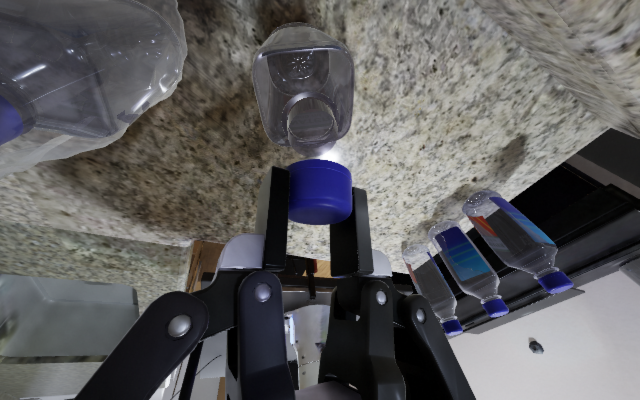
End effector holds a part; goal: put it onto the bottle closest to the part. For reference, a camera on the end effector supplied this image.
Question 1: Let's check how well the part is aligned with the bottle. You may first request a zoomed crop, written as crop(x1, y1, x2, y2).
crop(210, 90, 390, 270)
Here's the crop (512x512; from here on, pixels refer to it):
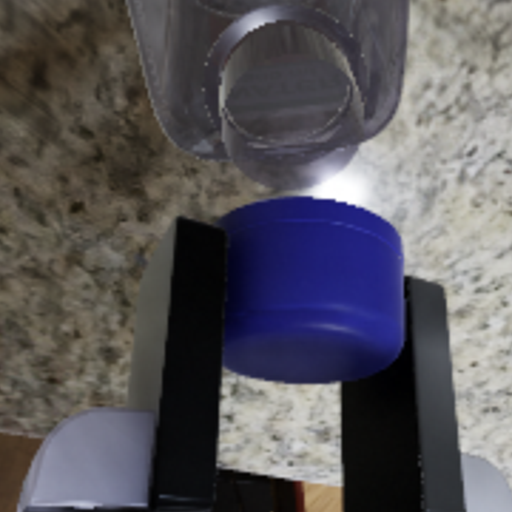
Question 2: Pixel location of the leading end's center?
(304, 249)
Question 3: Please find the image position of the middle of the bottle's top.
(293, 127)
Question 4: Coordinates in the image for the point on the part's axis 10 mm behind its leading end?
(302, 308)
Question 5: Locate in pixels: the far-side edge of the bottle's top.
(305, 189)
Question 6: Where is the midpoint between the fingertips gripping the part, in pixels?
(294, 278)
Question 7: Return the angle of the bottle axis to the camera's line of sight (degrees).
27
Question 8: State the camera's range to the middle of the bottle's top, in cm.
11.3 cm
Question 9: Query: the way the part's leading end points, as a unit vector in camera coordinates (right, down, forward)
[0.02, -0.92, 0.39]
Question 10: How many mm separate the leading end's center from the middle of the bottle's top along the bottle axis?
24 mm
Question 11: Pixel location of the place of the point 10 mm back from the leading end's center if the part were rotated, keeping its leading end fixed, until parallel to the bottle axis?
(311, 291)
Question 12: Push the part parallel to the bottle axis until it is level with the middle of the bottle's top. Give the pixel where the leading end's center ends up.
(290, 171)
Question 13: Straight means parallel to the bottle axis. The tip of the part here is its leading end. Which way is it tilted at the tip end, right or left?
right
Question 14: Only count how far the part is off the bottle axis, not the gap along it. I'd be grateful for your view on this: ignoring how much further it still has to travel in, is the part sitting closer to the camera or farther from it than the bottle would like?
farther
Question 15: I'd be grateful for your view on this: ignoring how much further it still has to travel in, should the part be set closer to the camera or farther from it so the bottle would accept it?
closer
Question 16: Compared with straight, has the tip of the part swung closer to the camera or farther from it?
closer
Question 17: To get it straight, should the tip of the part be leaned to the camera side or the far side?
Lean it 22° to the far side.
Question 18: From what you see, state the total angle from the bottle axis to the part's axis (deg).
25
